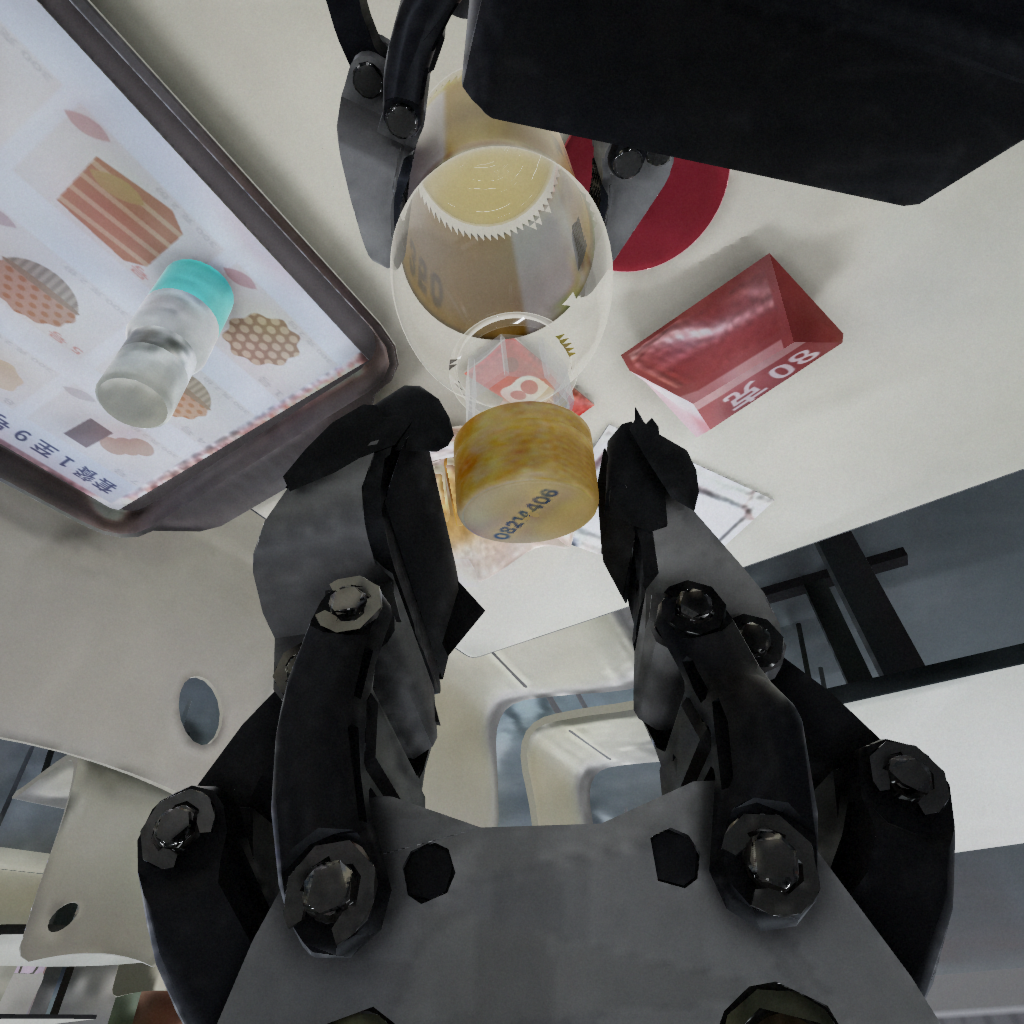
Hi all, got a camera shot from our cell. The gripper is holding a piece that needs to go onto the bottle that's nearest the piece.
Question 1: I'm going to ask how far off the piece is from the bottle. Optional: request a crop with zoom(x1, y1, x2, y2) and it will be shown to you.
zoom(410, 300, 680, 570)
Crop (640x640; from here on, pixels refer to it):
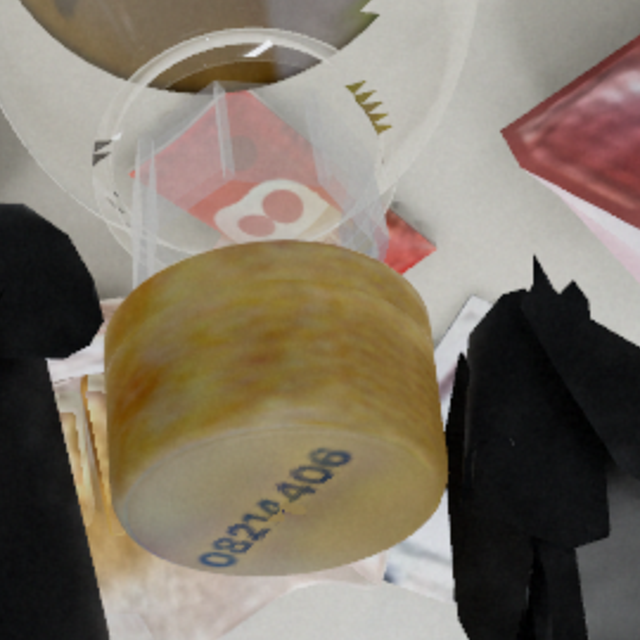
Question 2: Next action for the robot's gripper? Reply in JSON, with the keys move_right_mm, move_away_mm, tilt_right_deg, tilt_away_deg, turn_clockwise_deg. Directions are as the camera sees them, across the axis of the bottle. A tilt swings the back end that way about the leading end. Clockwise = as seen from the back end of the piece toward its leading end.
{"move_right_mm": 0.2, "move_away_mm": -3.1, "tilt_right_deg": 1, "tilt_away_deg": -13, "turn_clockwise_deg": 0}
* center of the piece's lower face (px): (266, 341)
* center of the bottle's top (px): (260, 272)
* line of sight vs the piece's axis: 55°
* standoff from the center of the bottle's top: 5.9 mm
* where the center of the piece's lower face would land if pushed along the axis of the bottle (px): (261, 298)
